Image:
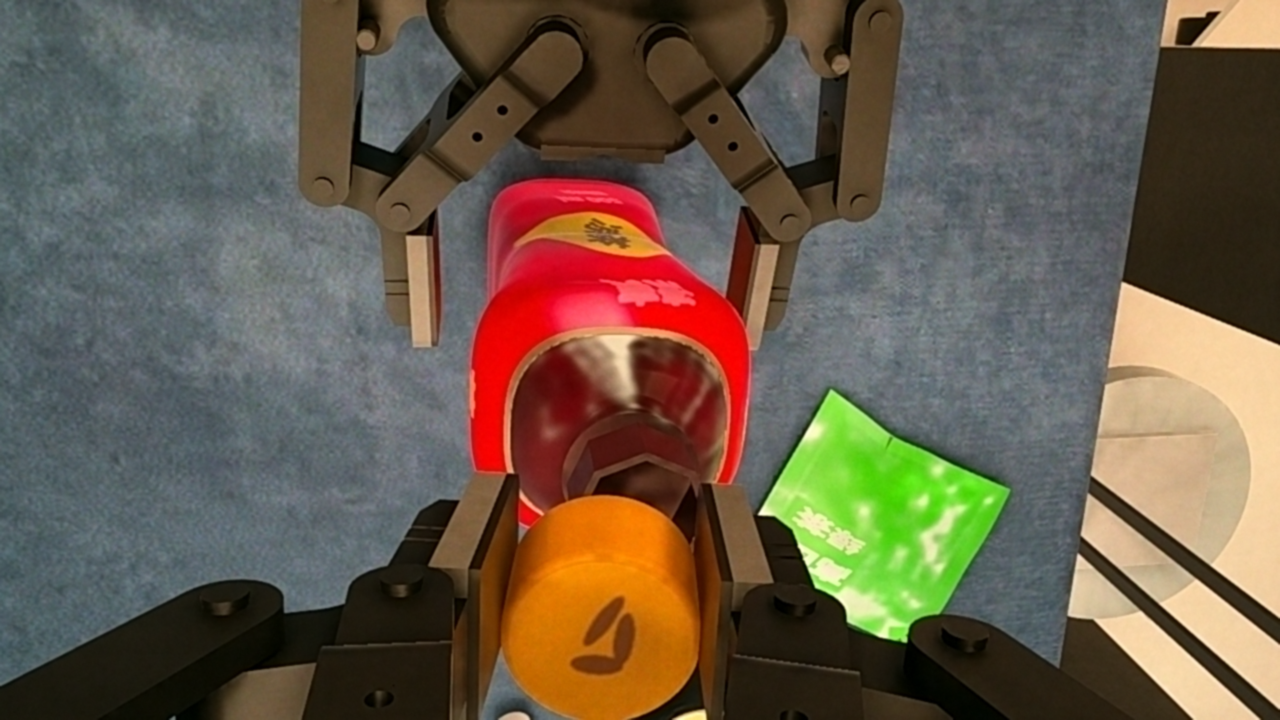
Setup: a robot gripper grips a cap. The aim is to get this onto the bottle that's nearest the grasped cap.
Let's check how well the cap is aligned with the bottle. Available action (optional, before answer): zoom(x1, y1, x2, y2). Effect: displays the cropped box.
zoom(420, 300, 840, 720)
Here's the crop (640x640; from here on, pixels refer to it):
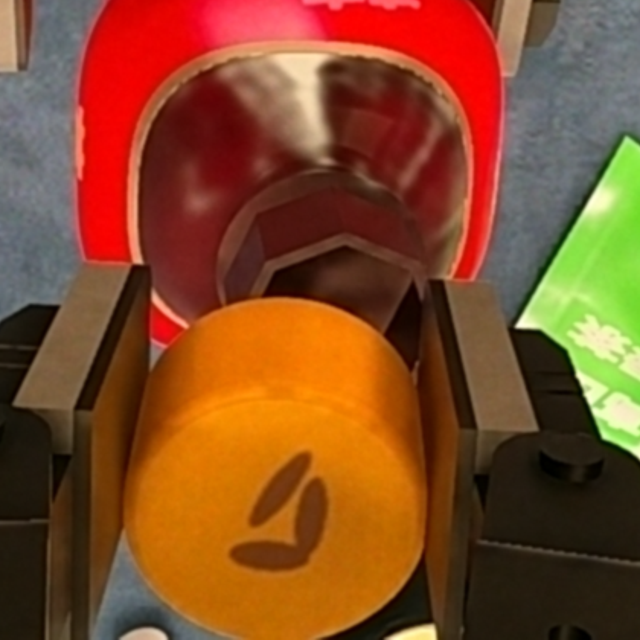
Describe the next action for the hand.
Tilt the cap's tail end 7° right, pivoting on its leading end. Move the cap 8.5 mm right and 2.0 mm closer to the camera. Then slide it straight on.
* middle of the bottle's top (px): x=339, y=332
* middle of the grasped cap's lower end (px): x=280, y=422
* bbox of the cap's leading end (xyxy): [140, 296, 421, 540]
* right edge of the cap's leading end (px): x=419, y=398
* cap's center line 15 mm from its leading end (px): x=276, y=505
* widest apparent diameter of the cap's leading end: 282 px
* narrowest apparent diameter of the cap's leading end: 243 px
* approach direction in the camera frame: [-0.12, -0.31, 0.94]
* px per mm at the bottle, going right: 8.7
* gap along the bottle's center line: 12.9 mm
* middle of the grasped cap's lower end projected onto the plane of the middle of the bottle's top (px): x=270, y=364
